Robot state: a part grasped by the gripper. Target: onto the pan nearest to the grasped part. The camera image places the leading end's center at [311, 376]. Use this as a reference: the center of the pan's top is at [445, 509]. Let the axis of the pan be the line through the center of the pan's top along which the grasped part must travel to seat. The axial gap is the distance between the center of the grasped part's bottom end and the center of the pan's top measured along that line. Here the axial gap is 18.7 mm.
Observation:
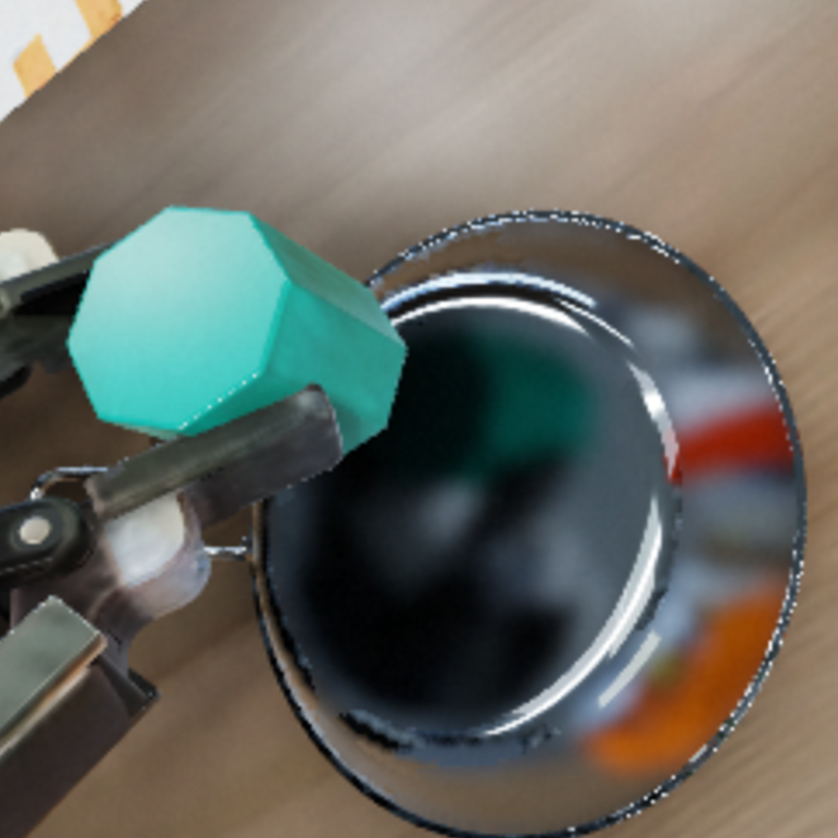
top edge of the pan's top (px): [487, 289]
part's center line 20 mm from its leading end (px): [249, 348]
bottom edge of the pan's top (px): [401, 741]
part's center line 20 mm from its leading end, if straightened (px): [236, 359]
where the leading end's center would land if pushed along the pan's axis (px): [371, 390]
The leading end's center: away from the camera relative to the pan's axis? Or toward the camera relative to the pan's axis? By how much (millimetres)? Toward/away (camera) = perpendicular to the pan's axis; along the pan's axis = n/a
23.0 mm away
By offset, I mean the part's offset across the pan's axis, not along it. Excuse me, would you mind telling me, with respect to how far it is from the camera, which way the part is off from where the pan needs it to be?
Too far from the camera
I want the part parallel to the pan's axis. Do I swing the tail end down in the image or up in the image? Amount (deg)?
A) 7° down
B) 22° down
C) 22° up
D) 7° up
A
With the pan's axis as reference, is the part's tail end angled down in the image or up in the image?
up
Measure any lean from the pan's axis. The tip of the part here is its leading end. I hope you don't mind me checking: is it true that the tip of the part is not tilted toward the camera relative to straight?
Yes
